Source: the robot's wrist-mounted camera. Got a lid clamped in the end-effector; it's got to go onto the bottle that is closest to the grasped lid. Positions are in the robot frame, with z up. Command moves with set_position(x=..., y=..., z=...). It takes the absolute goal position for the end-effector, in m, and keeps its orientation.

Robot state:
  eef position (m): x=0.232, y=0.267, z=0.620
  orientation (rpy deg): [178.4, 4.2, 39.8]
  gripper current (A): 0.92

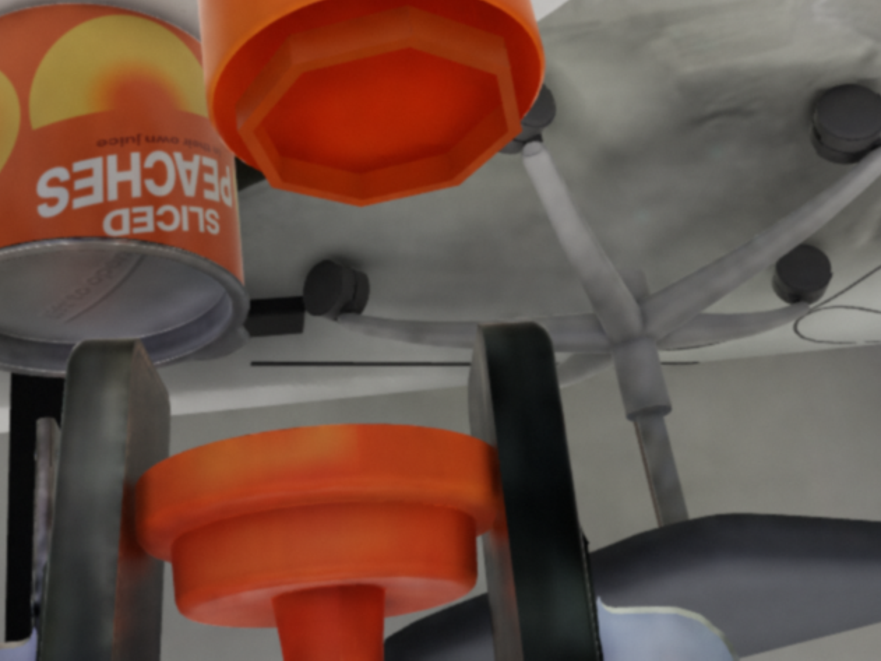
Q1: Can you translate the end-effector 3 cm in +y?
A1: set_position(x=0.232, y=0.297, z=0.620)
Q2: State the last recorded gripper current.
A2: 0.92 A
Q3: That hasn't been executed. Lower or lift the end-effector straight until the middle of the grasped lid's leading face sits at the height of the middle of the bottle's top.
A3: set_position(x=0.232, y=0.267, z=0.588)
